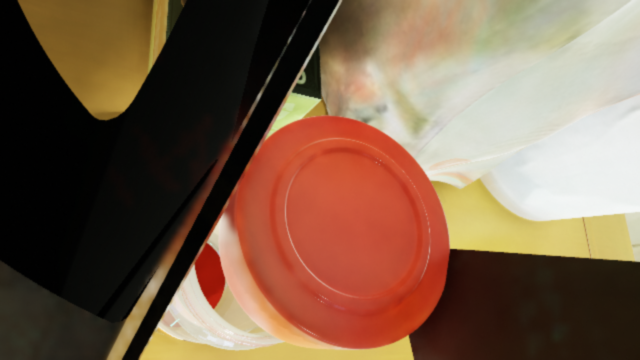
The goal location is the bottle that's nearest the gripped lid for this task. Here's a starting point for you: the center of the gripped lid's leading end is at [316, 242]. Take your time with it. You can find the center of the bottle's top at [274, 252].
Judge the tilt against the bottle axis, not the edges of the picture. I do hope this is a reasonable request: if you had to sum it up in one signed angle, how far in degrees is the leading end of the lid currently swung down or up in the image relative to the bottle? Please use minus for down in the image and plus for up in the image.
-7°
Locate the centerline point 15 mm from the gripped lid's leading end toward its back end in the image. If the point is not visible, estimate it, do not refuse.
[343, 226]
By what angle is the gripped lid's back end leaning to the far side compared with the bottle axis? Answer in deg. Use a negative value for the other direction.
-1
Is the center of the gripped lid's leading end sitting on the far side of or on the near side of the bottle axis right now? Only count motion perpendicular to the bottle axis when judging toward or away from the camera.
far side
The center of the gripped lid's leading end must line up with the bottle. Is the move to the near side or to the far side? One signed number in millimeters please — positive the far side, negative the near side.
-10
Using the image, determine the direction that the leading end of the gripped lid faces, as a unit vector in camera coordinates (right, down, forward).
[-0.42, 0.37, 0.83]
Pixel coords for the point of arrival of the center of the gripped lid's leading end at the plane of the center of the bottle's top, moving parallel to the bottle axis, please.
[307, 245]
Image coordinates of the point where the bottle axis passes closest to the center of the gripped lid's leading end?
[282, 249]
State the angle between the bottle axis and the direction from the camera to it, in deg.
23
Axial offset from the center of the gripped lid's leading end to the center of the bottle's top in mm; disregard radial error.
5 mm
